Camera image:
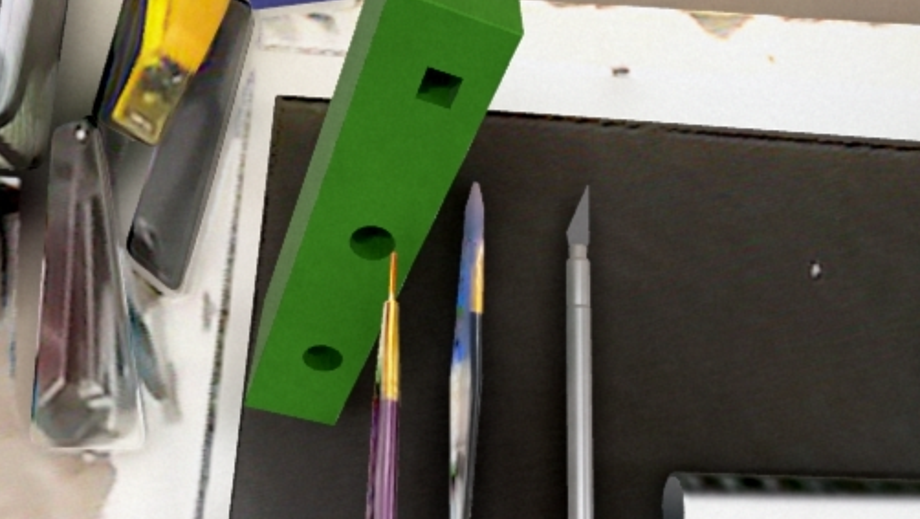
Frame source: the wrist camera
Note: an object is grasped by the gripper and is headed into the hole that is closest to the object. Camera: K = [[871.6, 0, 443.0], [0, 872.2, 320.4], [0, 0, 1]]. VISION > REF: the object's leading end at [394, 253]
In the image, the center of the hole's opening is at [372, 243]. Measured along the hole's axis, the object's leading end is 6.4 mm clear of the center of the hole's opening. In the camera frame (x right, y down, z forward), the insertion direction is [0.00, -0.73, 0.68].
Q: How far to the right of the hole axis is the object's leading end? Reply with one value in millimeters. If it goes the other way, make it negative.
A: 5

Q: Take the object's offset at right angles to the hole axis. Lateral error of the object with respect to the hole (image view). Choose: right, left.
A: Right

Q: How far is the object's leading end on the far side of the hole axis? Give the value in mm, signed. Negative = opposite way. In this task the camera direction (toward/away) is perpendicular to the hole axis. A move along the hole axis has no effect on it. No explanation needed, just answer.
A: -3

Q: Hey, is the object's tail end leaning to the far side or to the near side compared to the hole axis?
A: Far side

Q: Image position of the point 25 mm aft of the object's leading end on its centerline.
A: [389, 351]

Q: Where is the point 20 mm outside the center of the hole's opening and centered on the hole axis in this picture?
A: [367, 304]

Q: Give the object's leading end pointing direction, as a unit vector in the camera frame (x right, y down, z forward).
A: [0.01, -0.87, 0.49]

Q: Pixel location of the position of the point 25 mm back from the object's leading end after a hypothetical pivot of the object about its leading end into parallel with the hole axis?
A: [389, 335]

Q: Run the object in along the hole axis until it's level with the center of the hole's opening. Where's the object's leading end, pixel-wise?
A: [395, 235]
